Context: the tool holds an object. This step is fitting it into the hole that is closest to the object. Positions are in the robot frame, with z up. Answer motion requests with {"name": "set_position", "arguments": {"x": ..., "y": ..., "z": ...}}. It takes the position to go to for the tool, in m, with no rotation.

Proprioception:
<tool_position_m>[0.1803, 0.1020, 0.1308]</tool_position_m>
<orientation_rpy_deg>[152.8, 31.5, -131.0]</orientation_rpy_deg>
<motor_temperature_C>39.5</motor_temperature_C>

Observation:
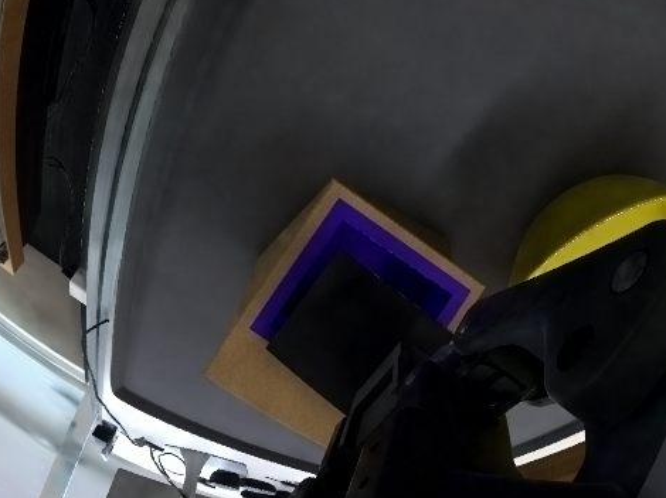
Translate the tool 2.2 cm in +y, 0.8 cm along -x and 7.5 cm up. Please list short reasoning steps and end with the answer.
Now at [0.1803, 0.1020, 0.1308]
Move by [-0.0080, 0.0220, 0.0750]
x: 0.1803 - 0.0080 = 0.1723
y: 0.1020 + 0.0220 = 0.1240
z: 0.1308 + 0.0750 = 0.2058
Answer: {"name": "set_position", "arguments": {"x": 0.1723, "y": 0.1240, "z": 0.2058}}
